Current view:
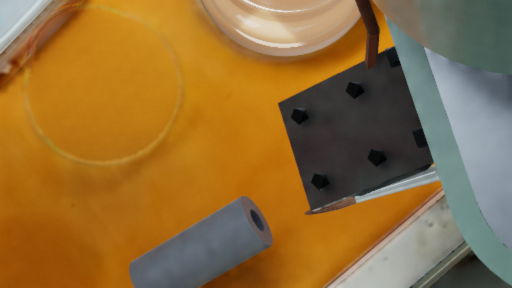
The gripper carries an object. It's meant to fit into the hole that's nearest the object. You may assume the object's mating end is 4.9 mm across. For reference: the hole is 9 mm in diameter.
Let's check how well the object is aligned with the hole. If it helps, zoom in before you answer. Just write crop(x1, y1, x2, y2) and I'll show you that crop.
crop(220, 88, 420, 288)
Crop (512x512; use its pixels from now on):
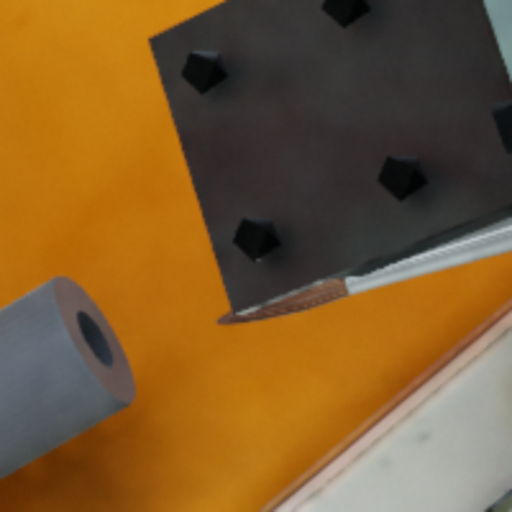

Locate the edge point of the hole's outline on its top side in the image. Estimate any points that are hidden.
[79, 310]

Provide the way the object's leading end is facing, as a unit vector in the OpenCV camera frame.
[-0.93, 0.31, 0.20]

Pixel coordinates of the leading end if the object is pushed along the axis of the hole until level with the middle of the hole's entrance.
[118, 379]

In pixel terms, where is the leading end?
[216, 322]

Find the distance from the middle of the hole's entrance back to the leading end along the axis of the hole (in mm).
16 mm

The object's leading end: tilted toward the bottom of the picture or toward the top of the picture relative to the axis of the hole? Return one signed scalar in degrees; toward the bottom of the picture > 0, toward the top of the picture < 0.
-12.5

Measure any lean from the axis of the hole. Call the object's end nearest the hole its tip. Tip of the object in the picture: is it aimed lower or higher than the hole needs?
higher

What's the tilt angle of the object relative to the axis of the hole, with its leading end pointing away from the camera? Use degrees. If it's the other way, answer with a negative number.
-3.4

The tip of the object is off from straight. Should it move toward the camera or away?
away

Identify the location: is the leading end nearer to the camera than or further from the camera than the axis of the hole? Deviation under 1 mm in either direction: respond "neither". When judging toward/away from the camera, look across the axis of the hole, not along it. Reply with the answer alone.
neither

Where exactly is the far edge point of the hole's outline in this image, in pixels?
[103, 334]

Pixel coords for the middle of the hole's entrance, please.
[95, 339]

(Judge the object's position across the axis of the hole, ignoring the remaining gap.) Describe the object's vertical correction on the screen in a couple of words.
Move it up

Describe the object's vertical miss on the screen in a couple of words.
Too far down

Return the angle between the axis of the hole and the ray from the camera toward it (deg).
73.6°
